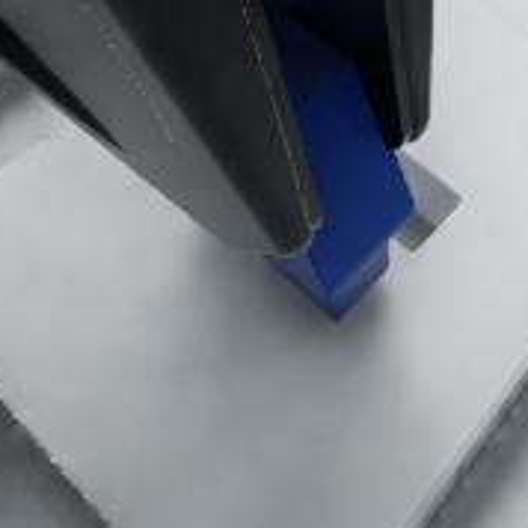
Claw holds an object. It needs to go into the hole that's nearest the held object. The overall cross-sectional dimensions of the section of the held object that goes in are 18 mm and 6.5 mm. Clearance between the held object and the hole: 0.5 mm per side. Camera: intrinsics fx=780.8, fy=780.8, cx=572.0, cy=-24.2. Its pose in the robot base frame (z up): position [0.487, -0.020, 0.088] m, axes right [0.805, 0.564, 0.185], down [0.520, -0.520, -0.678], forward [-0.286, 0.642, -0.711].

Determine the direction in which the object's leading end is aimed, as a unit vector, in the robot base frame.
[0.02, 0.00, -1.00]

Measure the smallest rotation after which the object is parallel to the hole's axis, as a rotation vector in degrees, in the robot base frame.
[0, 1, 0]

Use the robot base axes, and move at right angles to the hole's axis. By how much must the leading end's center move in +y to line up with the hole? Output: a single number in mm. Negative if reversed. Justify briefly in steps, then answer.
Move right ≈ 7.2 mm, along [0.64, 0.77, 0.00]
Move away from the camera ≈ 6.5 mm, along [-0.77, 0.64, 0.00]
y: 7.2 × 0.77 + 6.5 × 0.64 = 9.7 mm
=> +9.7

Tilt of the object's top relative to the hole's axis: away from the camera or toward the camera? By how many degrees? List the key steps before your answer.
Leading end at (293, 232)
10 mm back along its center line: (282, 177)
If it were straight, that would be at (284, 178)
The difference has a component of 1.4 px away from the camera
At about 10.78 px/mm, that's 1.4 / 10.78 = 0.1 mm
Its top leans asin(0.1 / 10) = 1° that way, so its leading end points toward the camera
=> Away, 1°

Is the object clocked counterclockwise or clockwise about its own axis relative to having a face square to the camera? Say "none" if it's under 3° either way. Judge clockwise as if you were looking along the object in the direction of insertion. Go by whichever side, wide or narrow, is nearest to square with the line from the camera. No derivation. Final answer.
Counterclockwise

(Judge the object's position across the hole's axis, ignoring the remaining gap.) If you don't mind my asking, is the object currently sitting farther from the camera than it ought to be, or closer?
closer

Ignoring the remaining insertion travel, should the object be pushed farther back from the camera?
Yes.

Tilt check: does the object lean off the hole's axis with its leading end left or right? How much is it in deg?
Right, 1°
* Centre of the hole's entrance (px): (366, 167)
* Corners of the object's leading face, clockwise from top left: (197, 199), (255, 152), (390, 266), (336, 323)
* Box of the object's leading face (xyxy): [197, 152, 390, 323]
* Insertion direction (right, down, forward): [-0.19, 0.68, 0.71]
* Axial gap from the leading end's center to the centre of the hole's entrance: 1.6 mm
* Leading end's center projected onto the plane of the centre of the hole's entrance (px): (294, 239)
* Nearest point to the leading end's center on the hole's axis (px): (366, 159)
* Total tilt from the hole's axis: 1°
